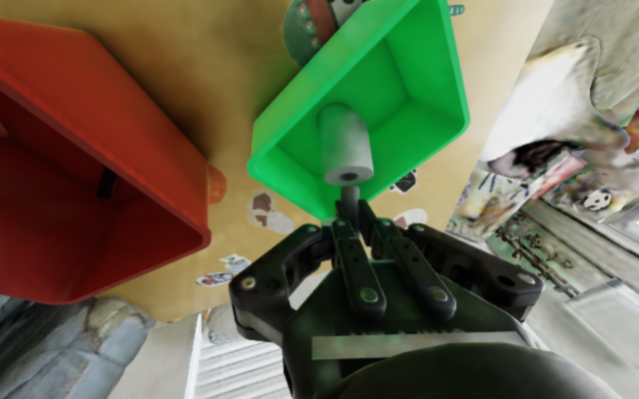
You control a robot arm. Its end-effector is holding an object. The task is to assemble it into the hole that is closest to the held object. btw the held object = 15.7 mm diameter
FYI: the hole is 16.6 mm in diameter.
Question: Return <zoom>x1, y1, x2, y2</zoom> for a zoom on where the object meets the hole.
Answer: <zoom>280, 130, 380, 230</zoom>
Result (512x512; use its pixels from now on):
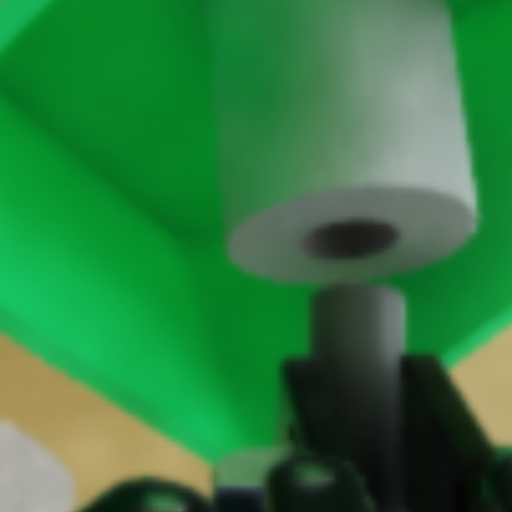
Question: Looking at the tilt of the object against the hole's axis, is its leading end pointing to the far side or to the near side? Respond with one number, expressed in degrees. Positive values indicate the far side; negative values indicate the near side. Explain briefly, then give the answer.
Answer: If it were straight, the object would be seen about 70° from end-on
It's seen about 76° from end-on
Its rear end leans 76 - 70 = 6° to the far side, so its leading end points to the near side
Final answer: -6
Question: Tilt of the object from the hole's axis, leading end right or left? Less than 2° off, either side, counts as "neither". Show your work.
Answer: Leading end at (355, 291)
20 mm back along its center line: (356, 409)
If it were straight, that would be at (367, 406)
The difference has a component of 10.8 px left
At about 6.19 px/mm, that's 10.8 / 6.19 = 1.7 mm
Its rear end leans asin(1.7 / 20) = 5° that way, so its leading end points right
Final answer: Right
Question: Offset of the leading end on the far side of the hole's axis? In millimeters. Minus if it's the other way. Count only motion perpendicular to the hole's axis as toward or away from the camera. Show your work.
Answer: Leading end at (355, 291), hole at (349, 240)
Gap along the axis ≈ 8.3 mm
Pushed straight in, it lands at (350, 245)
Its miss has a component of 5.0 px to the far side
Scale that way ≈ 2.26 px/mm
Offset = 5.0 / 2.26 = 2.2 mm
Final answer: 2.2
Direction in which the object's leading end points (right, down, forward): [0.01, -0.98, 0.18]
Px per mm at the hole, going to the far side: 2.3
